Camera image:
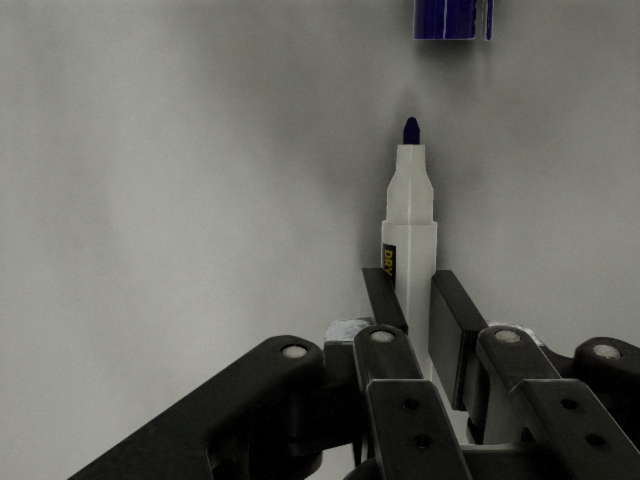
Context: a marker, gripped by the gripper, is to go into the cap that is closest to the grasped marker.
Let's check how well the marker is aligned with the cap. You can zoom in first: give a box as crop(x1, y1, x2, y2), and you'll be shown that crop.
crop(300, 10, 520, 230)
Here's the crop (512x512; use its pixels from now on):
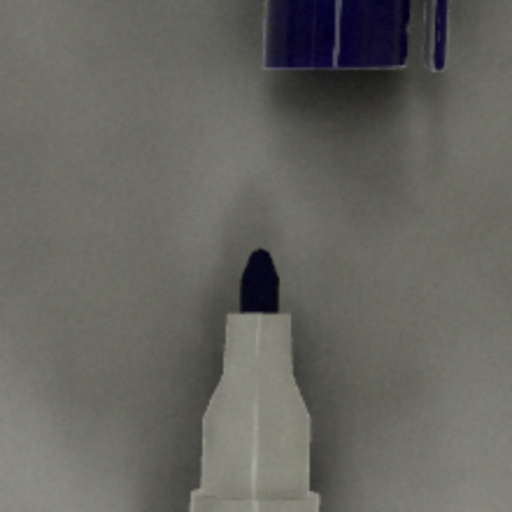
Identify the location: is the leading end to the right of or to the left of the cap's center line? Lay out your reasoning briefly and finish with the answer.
Leading end at (260, 247), cap at (333, 68)
Gap along the axis ≈ 19.5 mm
Pushed straight in, it lands at (266, 69)
Its miss has a component of 66.7 px left
Scale that way ≈ 9.13 px/mm
Offset = 66.7 / 9.13 = 7.3 mm
=> Left
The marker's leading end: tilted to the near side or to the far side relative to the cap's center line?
Far side
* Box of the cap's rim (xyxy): [273, 68, 394, 69]
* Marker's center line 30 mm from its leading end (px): (254, 505)
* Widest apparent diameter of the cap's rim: 121 px
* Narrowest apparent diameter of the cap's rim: 1 px
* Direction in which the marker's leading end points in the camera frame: [0.00, -0.99, -0.15]
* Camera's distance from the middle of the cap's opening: 16.9 cm
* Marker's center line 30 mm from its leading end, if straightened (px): (252, 496)
